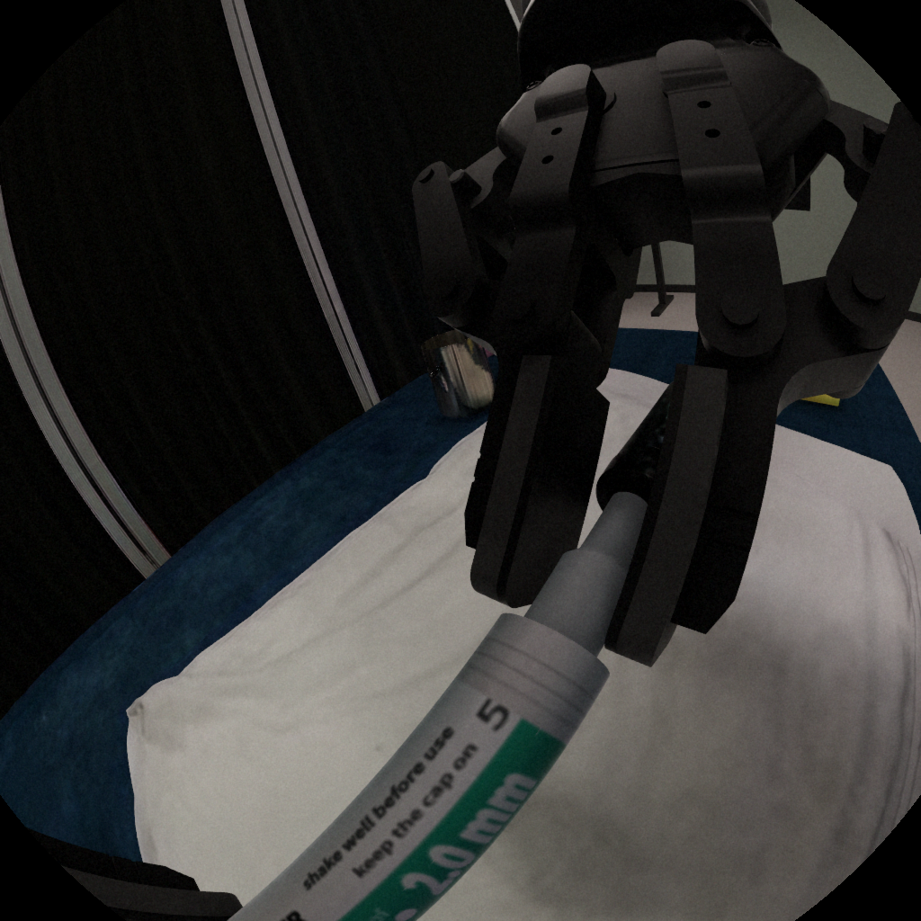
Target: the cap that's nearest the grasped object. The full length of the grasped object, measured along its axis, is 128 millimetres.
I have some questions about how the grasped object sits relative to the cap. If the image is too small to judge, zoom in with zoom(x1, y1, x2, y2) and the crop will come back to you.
zoom(480, 310, 810, 640)
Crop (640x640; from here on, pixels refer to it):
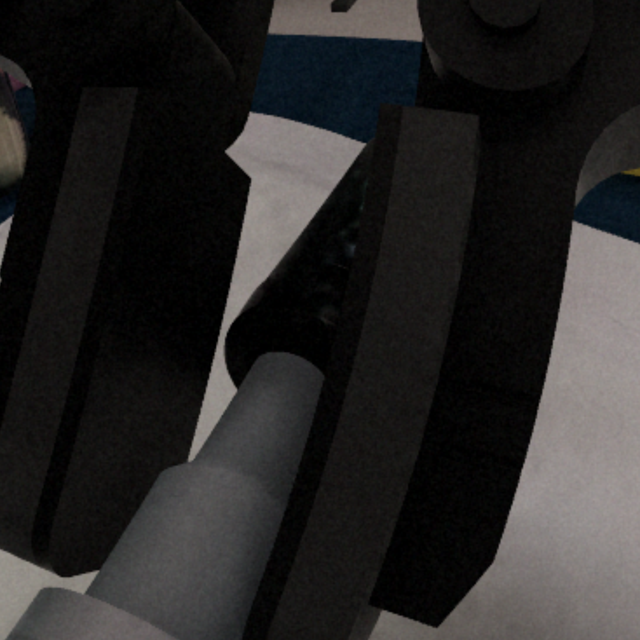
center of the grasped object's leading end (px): [317, 323]
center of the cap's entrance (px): [299, 376]
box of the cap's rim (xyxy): [245, 325, 357, 422]
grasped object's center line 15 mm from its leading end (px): [250, 463]
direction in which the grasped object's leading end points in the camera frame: [0.58, -0.67, 0.46]
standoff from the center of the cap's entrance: 1 mm
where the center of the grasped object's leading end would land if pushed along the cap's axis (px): [321, 316]
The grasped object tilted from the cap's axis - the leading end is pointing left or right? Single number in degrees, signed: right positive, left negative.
-3
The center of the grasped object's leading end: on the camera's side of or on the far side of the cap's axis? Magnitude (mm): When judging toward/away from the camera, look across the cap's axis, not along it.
8 mm to the camera's side
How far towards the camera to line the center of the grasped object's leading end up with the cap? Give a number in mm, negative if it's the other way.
-8
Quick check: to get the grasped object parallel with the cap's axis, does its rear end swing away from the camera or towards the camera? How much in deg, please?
8° towards
